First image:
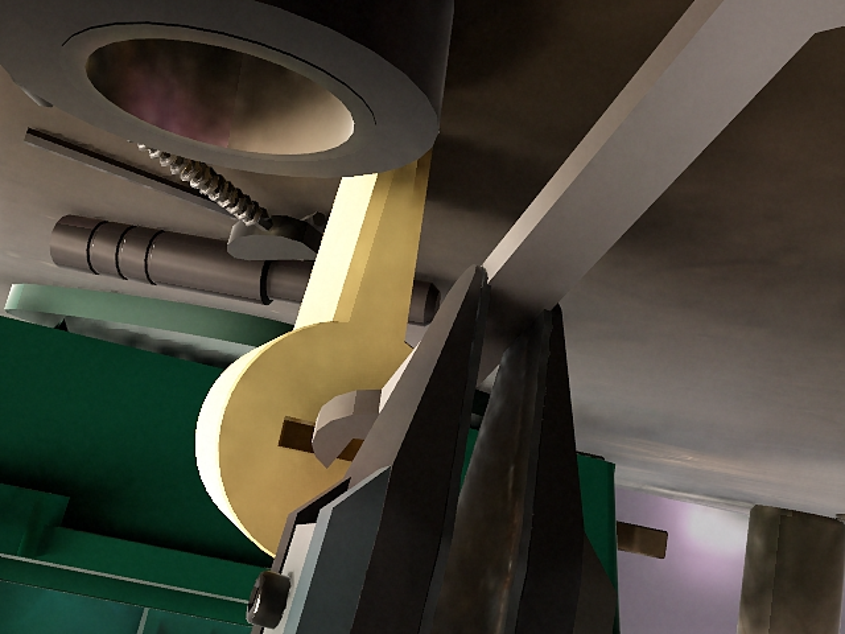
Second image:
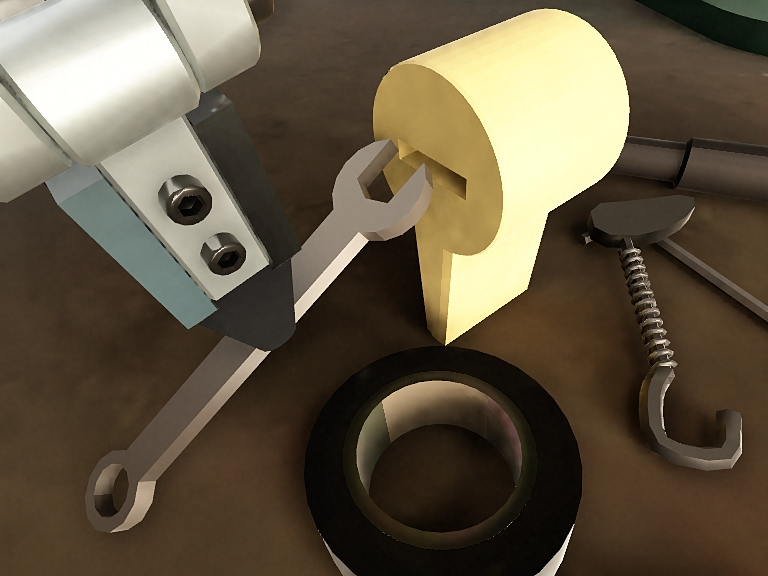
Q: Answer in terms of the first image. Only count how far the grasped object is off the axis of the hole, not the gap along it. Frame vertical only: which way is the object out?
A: Toward the bottom
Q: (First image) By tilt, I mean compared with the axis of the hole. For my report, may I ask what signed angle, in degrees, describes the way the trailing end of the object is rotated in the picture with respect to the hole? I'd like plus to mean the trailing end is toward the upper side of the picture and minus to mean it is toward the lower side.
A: +30°
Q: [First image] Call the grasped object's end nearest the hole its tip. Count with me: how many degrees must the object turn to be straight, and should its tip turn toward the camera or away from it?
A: 3 degrees, away from the camera.
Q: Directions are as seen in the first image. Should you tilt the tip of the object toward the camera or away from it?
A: away
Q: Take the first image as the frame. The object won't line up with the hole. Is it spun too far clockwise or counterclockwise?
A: It's spun 6° too far clockwise.
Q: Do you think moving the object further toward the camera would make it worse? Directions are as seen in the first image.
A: No
